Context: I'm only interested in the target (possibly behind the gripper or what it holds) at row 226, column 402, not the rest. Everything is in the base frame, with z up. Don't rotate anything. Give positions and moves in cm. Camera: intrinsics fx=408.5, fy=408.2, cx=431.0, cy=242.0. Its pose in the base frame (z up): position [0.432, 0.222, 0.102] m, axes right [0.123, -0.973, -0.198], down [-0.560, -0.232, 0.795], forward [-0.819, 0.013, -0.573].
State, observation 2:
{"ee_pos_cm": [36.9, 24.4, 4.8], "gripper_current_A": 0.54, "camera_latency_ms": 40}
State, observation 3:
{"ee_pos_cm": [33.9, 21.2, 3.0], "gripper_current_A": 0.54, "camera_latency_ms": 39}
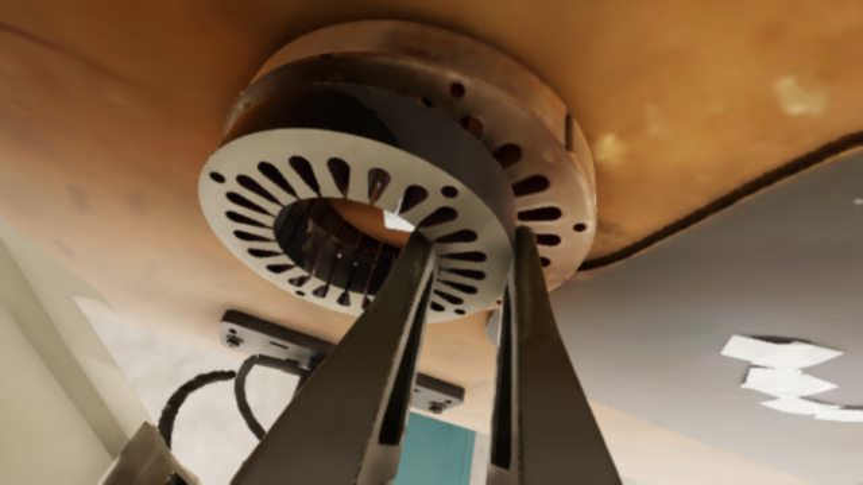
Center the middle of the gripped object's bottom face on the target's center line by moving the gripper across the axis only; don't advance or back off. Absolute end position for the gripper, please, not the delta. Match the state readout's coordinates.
[32.0, 20.4, 3.0]
